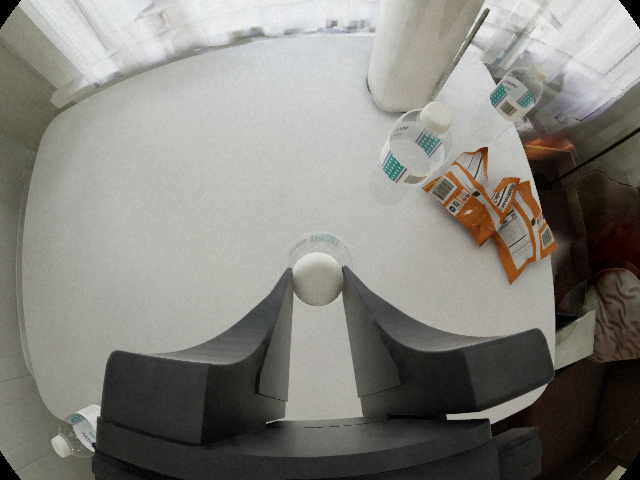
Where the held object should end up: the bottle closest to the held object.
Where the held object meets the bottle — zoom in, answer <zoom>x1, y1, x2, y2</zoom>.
<zoom>270, 210, 390, 330</zoom>
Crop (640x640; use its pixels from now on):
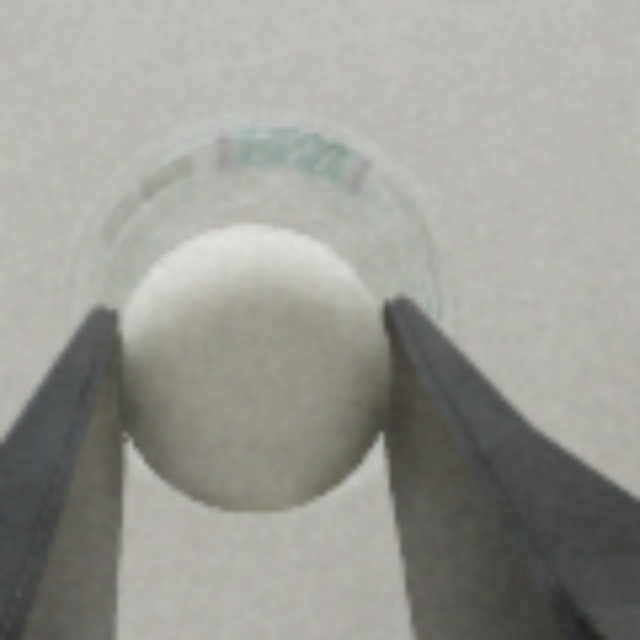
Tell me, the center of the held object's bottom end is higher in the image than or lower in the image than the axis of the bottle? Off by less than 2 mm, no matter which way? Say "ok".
lower
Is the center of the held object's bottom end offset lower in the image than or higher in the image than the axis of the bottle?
lower
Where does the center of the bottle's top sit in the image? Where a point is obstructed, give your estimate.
[265, 288]
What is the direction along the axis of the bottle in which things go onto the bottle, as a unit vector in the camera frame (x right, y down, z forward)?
[-0.01, 0.16, 0.99]
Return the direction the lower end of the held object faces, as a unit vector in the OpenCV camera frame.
[-0.05, -0.12, 0.99]
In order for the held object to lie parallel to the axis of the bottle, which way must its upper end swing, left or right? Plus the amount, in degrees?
left, 2 deg
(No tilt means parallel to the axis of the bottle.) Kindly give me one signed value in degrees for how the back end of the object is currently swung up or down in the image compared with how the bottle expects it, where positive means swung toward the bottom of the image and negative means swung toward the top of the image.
+16°
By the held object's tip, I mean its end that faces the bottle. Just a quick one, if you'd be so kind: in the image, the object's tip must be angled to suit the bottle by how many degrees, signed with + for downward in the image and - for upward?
+16°
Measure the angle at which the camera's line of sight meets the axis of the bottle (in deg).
4 deg
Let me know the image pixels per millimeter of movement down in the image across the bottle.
8.1
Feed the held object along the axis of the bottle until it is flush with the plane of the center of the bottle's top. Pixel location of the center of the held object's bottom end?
[251, 361]
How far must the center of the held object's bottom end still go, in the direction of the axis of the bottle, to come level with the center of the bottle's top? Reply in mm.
Hard to tell from nearly end-on: probably 13 to 31 mm. A side view would settle it.
